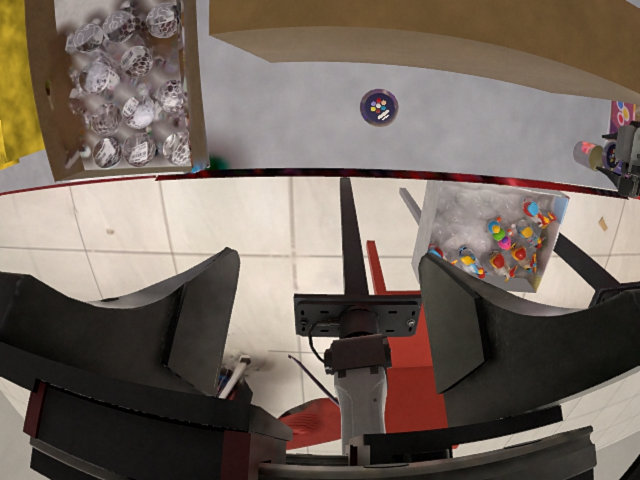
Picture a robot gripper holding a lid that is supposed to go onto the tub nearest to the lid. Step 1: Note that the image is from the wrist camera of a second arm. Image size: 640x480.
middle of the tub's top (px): (597, 158)
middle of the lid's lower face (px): (610, 155)
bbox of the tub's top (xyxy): [591, 149, 603, 167]
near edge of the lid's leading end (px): (602, 152)
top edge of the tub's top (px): (599, 150)
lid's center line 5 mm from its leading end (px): (613, 156)
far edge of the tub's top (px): (602, 160)
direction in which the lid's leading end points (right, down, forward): [-0.03, -0.36, 0.93]
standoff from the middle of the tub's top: 28.8 mm
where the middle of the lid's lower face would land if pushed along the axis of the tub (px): (599, 151)
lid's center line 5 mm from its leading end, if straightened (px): (612, 156)
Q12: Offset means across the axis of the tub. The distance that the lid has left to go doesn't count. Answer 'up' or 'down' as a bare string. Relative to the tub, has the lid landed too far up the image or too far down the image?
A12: up
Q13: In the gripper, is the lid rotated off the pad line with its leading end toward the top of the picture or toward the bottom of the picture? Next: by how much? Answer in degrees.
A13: Can't tell exactly from this view: somewhere between 15° up and 38° down. I'd look again from closer, or from another side.
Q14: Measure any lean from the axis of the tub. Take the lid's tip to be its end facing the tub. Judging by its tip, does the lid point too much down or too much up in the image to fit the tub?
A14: down
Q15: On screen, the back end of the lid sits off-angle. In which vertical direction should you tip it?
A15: Down
